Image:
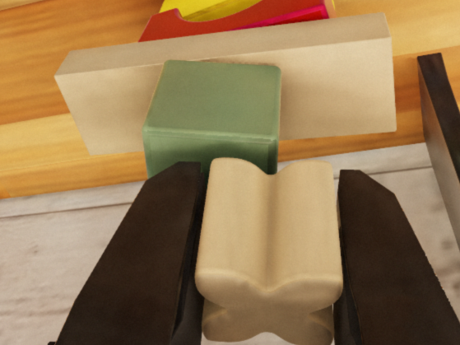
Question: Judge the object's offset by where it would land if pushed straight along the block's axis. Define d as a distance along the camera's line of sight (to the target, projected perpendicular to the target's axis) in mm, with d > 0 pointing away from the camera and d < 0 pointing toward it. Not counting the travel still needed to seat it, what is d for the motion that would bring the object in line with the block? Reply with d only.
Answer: 2.8
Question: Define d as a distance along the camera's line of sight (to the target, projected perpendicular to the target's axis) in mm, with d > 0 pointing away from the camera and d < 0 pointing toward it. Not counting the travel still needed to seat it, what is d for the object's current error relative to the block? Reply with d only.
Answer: -2.8
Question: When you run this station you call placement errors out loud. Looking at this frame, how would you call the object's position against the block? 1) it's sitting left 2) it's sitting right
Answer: 2
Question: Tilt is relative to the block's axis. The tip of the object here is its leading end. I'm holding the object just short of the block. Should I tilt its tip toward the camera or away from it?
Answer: Away from the camera.
